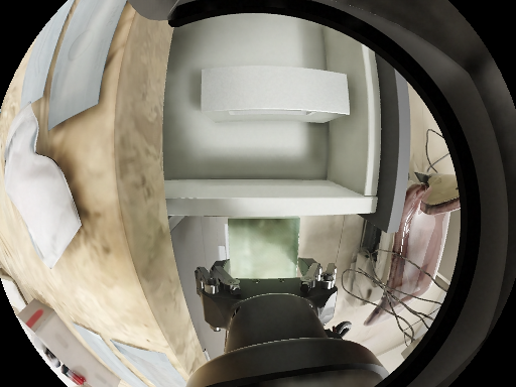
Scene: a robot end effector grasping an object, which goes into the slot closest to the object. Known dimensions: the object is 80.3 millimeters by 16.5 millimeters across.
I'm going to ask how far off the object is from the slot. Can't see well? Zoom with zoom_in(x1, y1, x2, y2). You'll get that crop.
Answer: zoom_in(120, 70, 400, 350)
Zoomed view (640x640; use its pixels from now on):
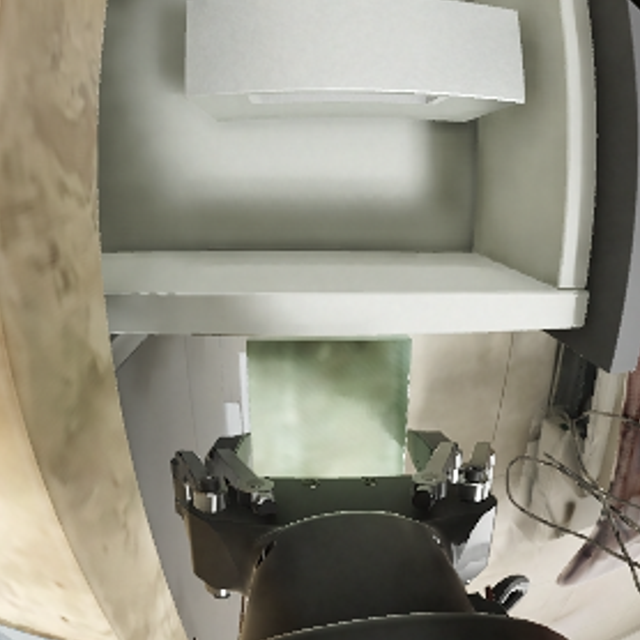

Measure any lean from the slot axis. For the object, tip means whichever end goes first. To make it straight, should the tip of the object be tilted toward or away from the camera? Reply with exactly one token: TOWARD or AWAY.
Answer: TOWARD

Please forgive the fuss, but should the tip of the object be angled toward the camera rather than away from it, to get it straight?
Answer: Yes

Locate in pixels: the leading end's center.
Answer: [329, 335]

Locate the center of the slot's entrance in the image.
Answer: [348, 97]

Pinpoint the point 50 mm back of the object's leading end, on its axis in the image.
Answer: [328, 427]

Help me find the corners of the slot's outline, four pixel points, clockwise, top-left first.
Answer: [257, 95], [439, 96], [428, 103], [260, 103]

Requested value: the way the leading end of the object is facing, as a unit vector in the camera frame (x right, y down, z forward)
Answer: [-0.01, -0.99, -0.11]

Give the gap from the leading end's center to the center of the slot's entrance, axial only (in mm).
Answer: 114 mm

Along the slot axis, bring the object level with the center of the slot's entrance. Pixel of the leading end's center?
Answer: [324, 97]
